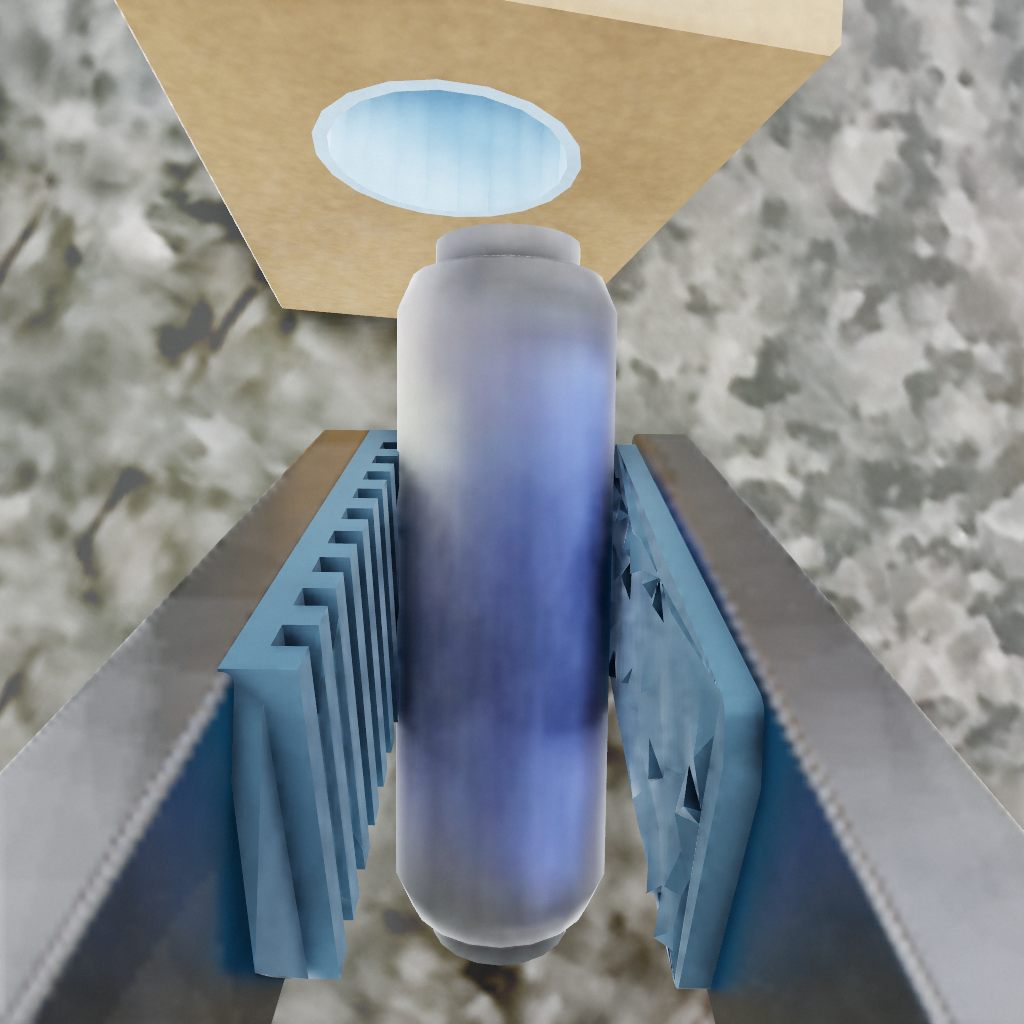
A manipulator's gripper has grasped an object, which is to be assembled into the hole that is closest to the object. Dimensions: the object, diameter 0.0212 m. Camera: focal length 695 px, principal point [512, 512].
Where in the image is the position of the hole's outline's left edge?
[328, 152]
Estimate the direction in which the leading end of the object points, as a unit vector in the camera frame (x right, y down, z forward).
[0.01, -1.00, -0.07]
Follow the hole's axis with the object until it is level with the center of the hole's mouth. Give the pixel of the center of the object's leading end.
[511, 165]
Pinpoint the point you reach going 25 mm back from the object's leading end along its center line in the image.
[505, 505]
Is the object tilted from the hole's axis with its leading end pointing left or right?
Left
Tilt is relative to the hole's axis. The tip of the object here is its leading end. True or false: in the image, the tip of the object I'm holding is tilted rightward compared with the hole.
False
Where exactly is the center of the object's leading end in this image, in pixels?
[508, 248]
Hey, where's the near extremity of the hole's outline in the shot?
[445, 90]
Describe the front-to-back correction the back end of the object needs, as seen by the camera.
Leaning toward the camera
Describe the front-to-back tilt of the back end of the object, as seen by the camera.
Leaning away from the camera
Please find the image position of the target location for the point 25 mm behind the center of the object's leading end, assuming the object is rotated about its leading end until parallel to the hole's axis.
[497, 505]
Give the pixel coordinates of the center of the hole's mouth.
[449, 161]
